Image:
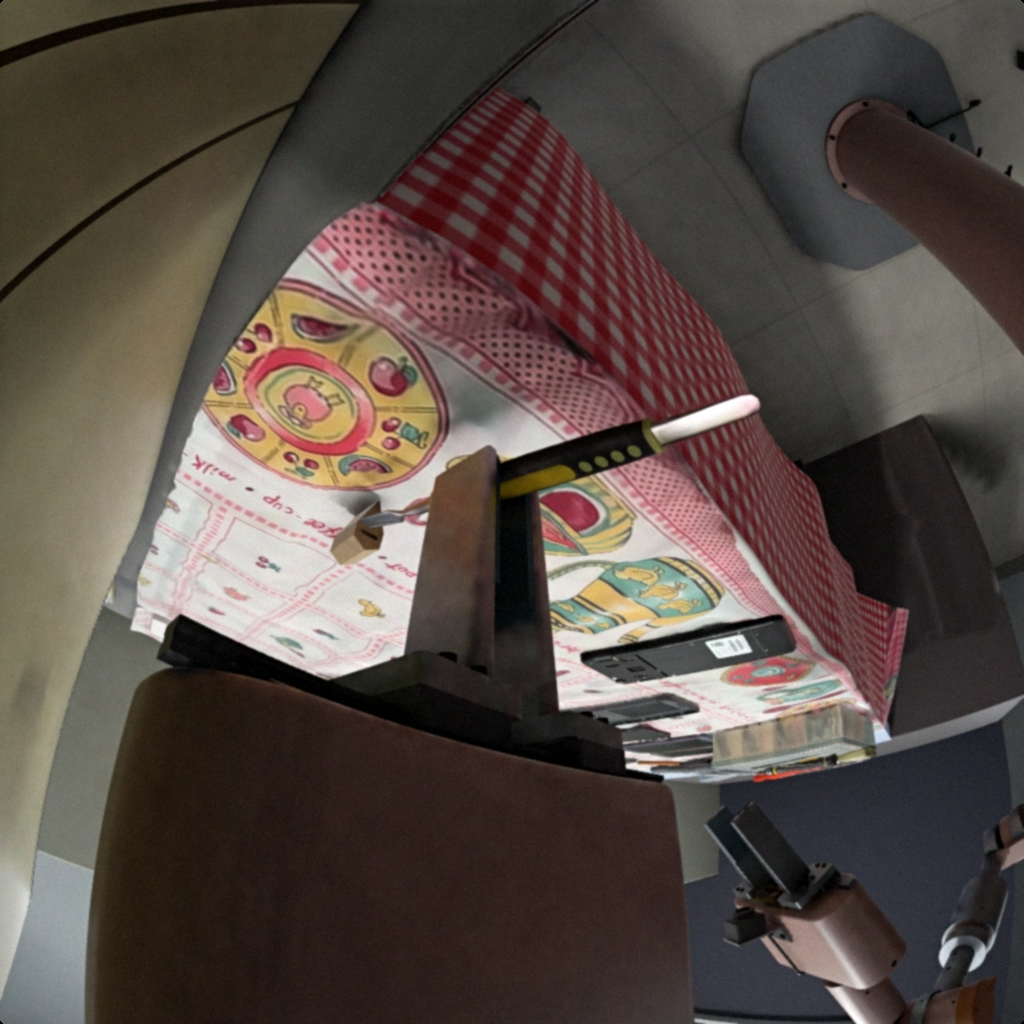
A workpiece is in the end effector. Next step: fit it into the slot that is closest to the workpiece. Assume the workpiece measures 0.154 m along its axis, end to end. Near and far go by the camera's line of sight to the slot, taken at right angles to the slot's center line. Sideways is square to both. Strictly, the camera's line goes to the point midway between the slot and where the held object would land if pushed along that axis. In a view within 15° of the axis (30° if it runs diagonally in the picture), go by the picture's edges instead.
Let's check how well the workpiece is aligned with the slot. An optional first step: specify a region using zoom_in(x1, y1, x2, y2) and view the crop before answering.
zoom_in(300, 470, 400, 570)
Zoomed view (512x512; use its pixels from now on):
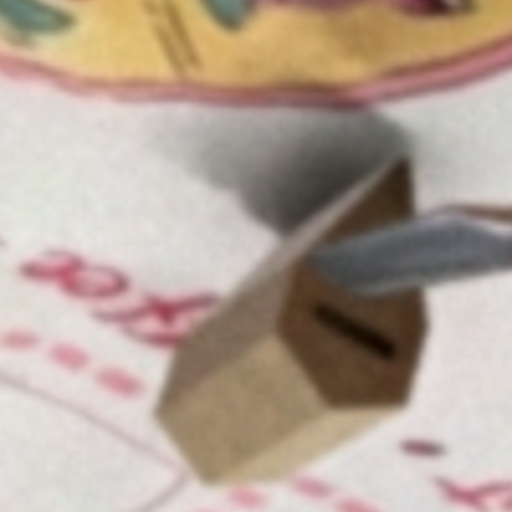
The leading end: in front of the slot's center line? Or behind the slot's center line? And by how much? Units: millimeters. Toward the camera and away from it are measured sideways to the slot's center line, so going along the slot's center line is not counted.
3.2 mm in front
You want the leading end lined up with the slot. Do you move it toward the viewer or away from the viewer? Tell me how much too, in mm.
3.2 mm away
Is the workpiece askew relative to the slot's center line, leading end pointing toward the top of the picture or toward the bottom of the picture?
Up
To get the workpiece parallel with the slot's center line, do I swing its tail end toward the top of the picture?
Yes
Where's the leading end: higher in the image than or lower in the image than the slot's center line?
Higher
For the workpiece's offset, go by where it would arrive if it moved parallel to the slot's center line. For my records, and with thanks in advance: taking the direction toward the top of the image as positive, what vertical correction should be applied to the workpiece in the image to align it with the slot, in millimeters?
-4.7 mm
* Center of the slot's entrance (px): (354, 331)
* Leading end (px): (326, 279)
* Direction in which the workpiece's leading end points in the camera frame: [-0.76, 0.20, 0.62]
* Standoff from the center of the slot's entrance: 5.0 mm
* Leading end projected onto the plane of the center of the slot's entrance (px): (296, 299)
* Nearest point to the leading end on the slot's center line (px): (385, 311)
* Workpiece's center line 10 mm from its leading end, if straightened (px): (390, 236)
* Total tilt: 9°
